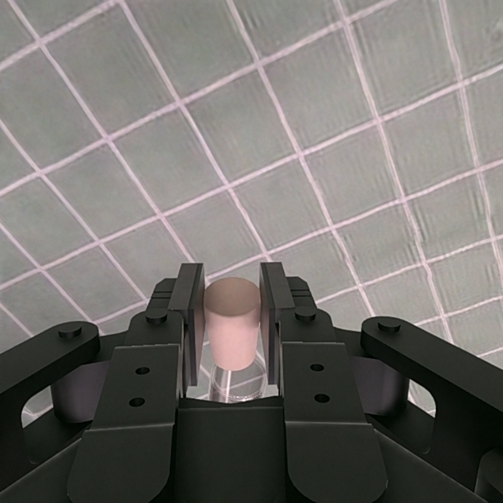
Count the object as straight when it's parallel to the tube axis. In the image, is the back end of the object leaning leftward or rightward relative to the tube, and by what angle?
Leftward, 7°

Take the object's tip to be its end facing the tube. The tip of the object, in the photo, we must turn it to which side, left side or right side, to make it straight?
left

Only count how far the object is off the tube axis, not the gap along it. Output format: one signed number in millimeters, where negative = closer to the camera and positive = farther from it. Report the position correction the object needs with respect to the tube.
-7.5

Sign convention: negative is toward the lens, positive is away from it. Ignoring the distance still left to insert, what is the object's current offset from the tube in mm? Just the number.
7.5

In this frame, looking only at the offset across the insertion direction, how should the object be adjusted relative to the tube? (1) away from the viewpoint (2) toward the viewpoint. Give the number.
2

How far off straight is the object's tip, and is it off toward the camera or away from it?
2°, away from the camera

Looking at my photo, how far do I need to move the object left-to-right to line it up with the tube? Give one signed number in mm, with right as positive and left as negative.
+3.1 mm

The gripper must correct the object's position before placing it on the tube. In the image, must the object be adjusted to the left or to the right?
To the right
